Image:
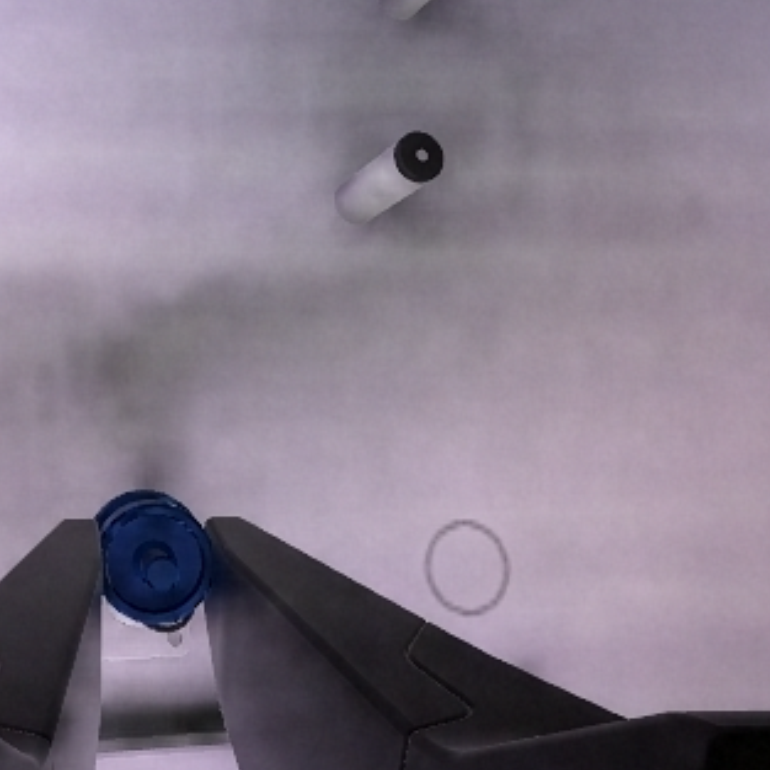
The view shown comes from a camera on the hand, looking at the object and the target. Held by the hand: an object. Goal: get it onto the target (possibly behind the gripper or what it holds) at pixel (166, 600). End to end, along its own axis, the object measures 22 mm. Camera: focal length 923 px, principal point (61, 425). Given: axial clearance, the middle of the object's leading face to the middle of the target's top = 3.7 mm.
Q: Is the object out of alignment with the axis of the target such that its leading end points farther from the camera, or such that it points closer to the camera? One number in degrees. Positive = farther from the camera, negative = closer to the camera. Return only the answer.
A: 12
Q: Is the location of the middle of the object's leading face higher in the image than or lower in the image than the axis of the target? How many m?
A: 0.0067 m higher
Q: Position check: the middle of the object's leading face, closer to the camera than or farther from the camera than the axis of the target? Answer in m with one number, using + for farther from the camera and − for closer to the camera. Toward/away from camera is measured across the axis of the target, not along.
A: -0.0046
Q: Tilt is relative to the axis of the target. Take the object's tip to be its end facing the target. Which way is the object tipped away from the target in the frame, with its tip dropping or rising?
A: rising
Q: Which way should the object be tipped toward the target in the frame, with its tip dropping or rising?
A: dropping
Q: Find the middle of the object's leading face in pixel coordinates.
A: (143, 547)
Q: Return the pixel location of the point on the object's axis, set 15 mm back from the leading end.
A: (155, 564)
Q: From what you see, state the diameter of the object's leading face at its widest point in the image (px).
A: 115
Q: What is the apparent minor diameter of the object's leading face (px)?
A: 114
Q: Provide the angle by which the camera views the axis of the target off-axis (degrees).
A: 19
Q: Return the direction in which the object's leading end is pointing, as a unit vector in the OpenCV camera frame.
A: [0.00, 0.00, 1.00]
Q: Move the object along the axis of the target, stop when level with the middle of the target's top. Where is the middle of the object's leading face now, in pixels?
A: (135, 547)
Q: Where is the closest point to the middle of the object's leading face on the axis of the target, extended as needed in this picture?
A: (176, 602)
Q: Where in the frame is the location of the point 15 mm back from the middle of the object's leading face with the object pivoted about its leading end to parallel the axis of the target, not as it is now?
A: (184, 545)
